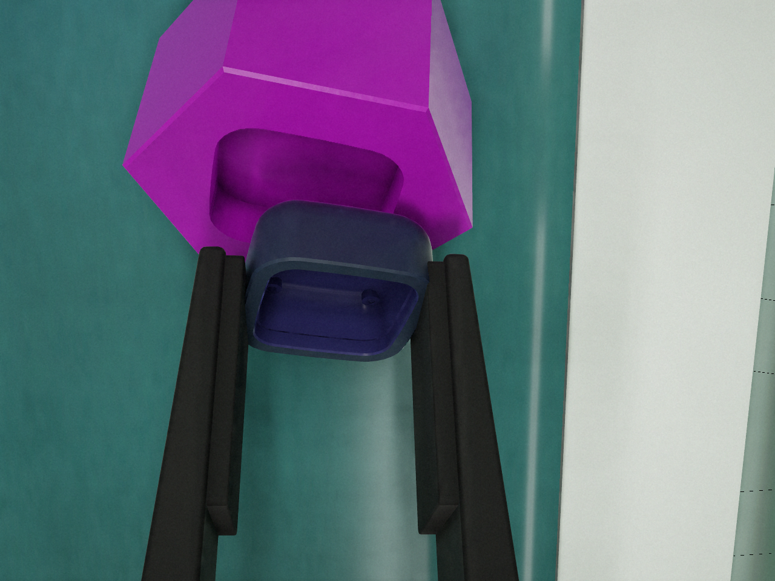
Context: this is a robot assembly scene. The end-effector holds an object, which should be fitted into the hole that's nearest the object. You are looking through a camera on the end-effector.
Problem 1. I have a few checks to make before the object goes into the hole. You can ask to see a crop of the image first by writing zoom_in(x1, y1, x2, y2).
zoom_in(110, 30, 530, 450)
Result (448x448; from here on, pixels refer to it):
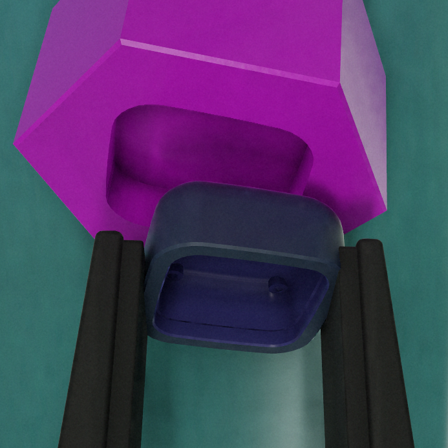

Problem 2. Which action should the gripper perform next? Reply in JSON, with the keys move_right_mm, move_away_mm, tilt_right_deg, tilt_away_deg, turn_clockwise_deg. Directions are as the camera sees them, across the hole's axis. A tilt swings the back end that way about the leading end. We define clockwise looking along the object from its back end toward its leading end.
{"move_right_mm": -6.4, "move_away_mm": -8.4, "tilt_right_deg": -5, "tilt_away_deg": 1, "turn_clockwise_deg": -3}

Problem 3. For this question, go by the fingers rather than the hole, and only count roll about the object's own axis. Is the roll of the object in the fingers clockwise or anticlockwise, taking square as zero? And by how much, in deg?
10 degrees clockwise

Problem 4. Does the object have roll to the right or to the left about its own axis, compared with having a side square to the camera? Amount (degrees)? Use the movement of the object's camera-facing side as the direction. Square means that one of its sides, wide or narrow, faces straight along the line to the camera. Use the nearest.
12 degrees right

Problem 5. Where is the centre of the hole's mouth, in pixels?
(205, 181)

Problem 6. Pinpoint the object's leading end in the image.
(238, 229)

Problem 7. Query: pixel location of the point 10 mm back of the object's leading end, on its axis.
(238, 277)

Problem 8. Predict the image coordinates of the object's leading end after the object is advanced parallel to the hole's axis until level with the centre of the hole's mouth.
(239, 215)
